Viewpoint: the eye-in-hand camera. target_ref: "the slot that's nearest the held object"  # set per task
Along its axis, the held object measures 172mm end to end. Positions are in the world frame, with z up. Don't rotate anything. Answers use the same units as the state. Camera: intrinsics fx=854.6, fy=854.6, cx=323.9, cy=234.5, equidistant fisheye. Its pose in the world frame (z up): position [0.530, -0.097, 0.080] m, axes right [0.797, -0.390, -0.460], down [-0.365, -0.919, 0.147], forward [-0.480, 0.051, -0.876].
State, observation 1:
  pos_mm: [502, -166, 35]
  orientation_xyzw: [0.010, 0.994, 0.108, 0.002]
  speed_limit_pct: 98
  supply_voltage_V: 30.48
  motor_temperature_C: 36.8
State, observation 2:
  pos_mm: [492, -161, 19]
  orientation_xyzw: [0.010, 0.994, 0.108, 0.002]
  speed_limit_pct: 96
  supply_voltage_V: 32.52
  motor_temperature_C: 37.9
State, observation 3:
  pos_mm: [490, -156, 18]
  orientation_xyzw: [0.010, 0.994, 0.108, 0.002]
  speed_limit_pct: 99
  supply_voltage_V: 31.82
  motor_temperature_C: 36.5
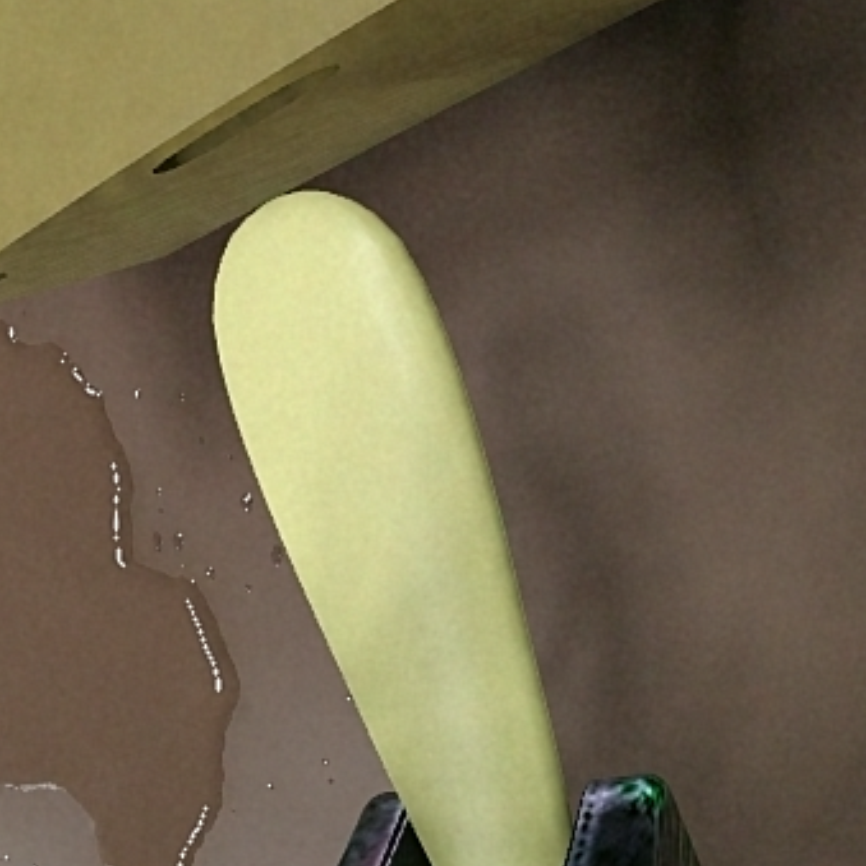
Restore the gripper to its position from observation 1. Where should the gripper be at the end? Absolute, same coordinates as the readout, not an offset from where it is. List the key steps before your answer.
Now at [490, -156, 18]
Move by [12, -10, 17]
x: 490 + 12 = 502
y: -156 - 10 = -166
z: 18 + 17 = 35
=> [502, -166, 35]
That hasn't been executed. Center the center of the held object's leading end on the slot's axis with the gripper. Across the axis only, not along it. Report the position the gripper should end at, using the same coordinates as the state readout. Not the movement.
[489, -156, 16]
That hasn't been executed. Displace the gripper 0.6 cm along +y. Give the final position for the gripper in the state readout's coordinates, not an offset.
[490, -150, 18]
